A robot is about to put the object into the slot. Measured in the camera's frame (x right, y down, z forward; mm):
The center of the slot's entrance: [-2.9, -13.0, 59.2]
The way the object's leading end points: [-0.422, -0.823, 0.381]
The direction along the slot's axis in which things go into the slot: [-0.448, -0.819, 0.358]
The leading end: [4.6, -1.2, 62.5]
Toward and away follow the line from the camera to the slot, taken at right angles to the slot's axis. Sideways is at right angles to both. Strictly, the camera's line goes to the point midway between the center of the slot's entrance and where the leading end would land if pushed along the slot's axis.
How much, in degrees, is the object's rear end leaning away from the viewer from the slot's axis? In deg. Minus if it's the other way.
-1.5
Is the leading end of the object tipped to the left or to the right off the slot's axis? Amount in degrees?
1.2 degrees right
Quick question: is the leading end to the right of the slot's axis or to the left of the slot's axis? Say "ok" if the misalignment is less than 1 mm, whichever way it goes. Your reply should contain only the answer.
ok
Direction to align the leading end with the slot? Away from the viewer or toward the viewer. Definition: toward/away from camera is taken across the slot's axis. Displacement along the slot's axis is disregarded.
Toward
